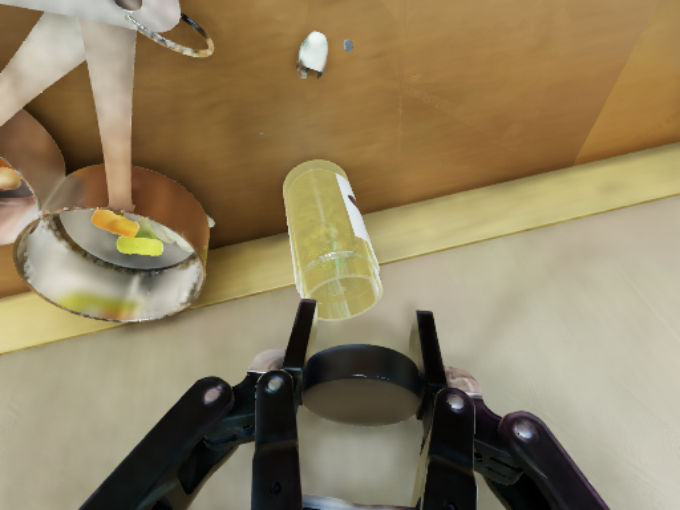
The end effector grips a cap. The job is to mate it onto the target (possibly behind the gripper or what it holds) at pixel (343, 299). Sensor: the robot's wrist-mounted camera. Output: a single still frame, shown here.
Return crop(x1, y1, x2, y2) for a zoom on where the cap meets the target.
crop(240, 230, 450, 440)
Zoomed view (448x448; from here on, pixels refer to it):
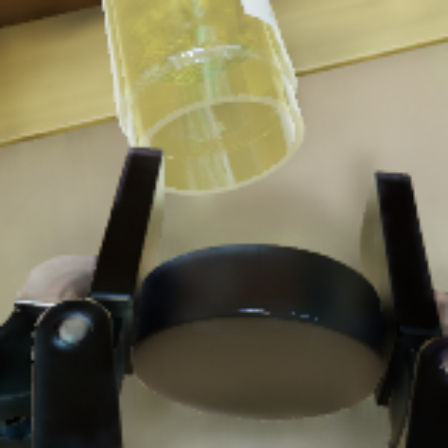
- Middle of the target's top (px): [219, 149]
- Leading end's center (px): [257, 307]
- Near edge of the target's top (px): [207, 98]
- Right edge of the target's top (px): [305, 128]
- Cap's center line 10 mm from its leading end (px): [256, 362]
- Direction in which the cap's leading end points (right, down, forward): [0.06, -0.69, 0.72]
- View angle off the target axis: 58°
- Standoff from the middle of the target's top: 36 mm
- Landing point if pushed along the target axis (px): [217, 142]
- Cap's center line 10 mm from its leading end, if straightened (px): [271, 363]

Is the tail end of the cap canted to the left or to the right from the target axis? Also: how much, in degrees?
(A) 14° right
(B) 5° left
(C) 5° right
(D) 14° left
D

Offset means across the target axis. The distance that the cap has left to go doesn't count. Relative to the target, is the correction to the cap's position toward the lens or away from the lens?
Away from the lens

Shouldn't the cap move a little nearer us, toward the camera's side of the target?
No

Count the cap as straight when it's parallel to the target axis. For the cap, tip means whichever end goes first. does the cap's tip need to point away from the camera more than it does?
no

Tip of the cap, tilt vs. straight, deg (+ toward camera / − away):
-8°
